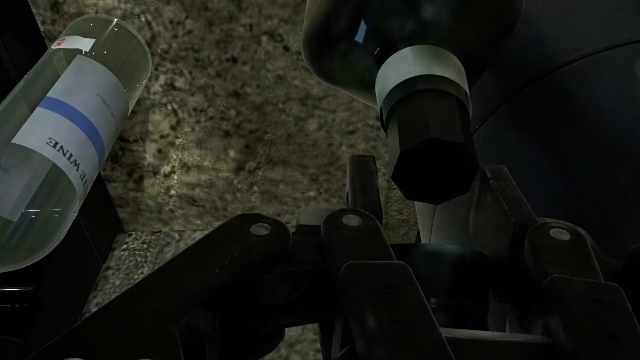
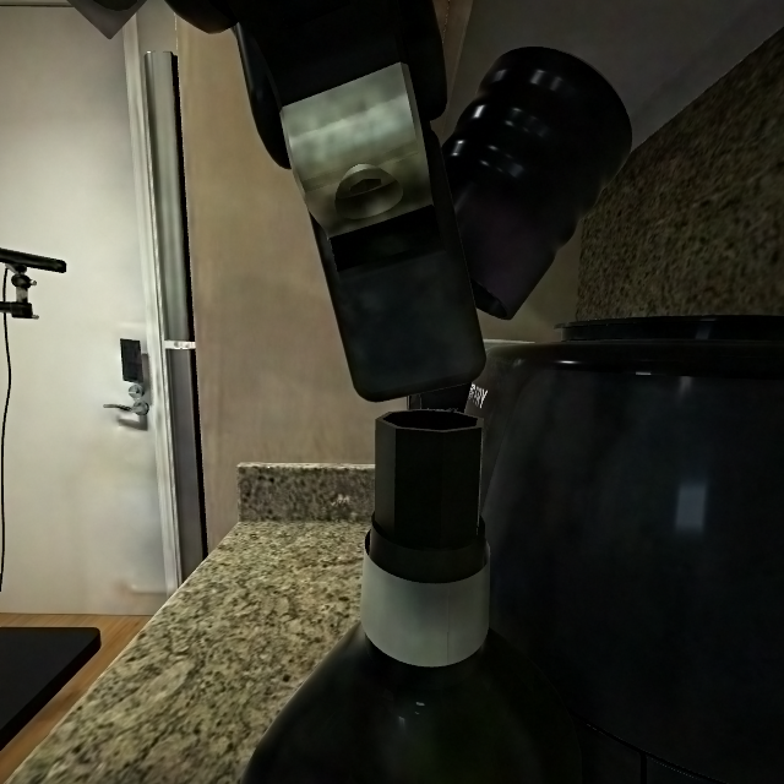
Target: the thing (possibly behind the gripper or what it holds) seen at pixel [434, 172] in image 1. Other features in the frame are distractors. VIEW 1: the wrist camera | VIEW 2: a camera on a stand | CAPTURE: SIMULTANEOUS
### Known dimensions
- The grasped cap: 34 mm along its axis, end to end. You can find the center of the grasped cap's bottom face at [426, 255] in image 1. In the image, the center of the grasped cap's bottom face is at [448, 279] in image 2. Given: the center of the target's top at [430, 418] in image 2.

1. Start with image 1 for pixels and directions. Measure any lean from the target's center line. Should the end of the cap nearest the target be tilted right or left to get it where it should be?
left
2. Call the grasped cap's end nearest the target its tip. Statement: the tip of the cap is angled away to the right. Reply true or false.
true
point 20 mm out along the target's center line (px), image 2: [433, 332]
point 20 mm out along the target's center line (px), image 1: [441, 219]
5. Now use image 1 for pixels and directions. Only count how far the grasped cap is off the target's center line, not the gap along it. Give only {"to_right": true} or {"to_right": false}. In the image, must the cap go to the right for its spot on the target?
{"to_right": true}
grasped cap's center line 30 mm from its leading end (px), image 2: [538, 142]
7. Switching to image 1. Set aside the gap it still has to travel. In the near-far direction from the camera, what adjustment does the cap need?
Move it nearer the camera.
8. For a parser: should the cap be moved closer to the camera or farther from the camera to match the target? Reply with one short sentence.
It should be moved closer to the camera.
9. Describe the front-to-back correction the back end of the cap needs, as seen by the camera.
Leaning toward the camera
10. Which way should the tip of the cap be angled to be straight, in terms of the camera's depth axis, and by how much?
Away from the camera, 32°
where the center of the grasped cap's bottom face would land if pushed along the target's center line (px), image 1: [417, 179]
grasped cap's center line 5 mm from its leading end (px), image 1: [426, 275]
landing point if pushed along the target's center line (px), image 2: [444, 423]
